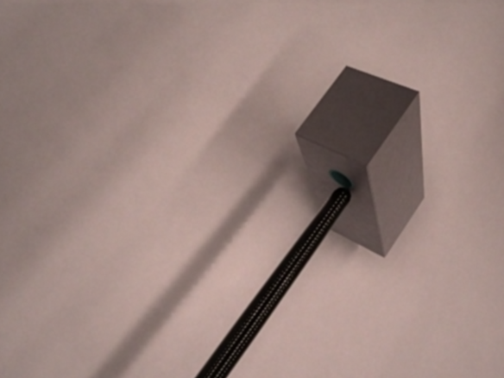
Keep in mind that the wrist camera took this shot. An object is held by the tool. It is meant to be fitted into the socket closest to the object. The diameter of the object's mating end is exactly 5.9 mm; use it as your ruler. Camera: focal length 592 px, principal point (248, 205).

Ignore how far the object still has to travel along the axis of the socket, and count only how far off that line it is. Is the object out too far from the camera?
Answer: Yes
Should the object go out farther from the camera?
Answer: No
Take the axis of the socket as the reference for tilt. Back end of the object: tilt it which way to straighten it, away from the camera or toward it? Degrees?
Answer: Away from the camera, 4.4°
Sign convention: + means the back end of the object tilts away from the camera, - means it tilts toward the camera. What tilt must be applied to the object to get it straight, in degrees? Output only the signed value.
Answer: +4.4
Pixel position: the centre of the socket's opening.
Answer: (341, 179)
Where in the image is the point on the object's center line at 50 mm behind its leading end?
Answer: (248, 326)
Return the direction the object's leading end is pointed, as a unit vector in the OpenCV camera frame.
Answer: [0.58, -0.74, 0.33]
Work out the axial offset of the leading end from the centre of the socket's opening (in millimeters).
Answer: 0.1 mm
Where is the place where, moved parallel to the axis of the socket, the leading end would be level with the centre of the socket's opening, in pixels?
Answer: (346, 189)
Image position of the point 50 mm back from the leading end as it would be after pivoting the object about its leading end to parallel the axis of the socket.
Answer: (248, 329)
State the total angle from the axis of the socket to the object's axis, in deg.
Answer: 4.5 degrees
